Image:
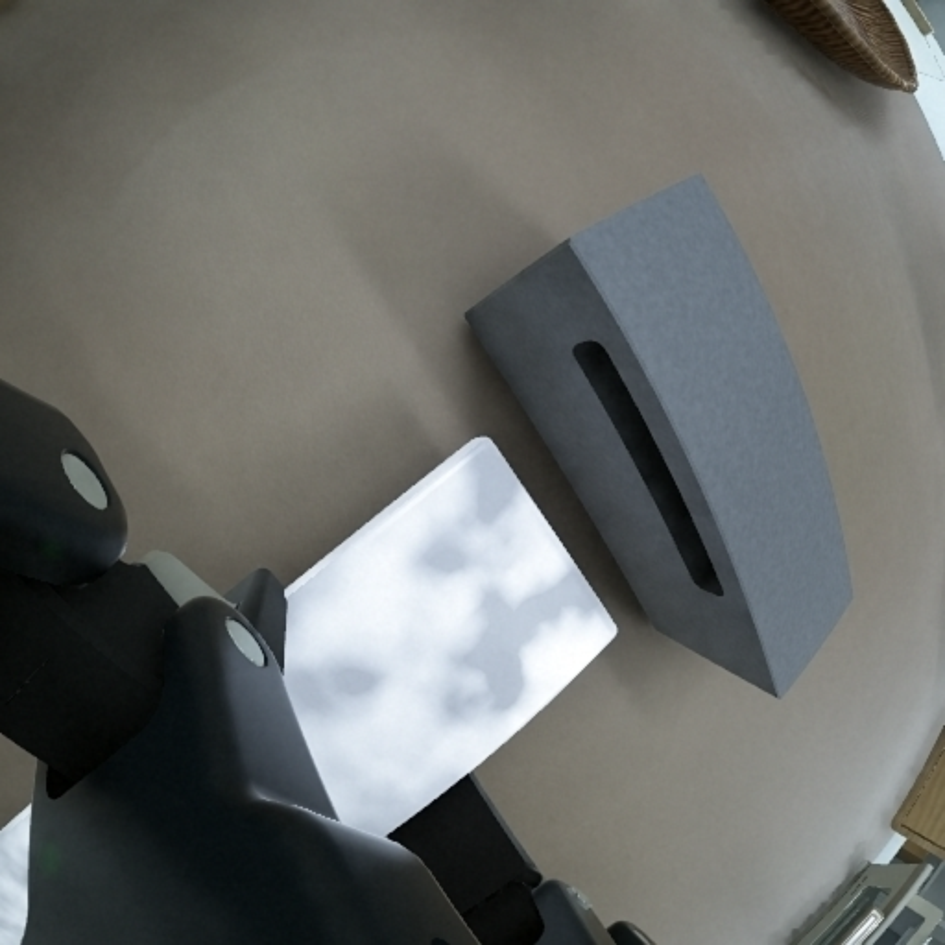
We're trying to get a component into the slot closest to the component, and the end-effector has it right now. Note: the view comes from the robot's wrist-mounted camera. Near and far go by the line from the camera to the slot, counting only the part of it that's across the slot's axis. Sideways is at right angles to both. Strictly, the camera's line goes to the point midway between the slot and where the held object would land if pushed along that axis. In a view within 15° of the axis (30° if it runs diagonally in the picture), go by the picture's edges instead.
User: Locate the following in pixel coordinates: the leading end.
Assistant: [557, 541]
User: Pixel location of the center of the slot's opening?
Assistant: [659, 483]
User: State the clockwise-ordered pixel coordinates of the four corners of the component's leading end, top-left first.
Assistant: [477, 434], [489, 431], [623, 632], [606, 624]
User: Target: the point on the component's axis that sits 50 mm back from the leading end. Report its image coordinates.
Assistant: [358, 713]
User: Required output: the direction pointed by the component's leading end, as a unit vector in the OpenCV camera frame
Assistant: [0.74, -0.61, 0.28]
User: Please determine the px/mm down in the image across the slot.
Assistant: 5.8
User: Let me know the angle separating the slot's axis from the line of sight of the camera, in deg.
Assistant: 62°
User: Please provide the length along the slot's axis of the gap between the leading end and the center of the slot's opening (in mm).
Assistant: 16.1 mm
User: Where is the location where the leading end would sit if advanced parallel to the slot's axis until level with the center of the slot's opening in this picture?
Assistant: [614, 491]
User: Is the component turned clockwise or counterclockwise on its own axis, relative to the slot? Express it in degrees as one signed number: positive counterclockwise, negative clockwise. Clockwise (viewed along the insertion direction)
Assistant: 2
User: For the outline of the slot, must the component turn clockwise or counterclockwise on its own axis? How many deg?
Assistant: clockwise, 2°
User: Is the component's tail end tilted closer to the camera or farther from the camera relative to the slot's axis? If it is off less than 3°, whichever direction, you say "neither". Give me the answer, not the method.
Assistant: closer
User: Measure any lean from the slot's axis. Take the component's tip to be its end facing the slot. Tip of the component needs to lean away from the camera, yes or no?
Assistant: No
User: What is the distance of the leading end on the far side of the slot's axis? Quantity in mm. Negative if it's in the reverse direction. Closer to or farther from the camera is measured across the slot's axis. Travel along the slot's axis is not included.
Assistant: 17.3
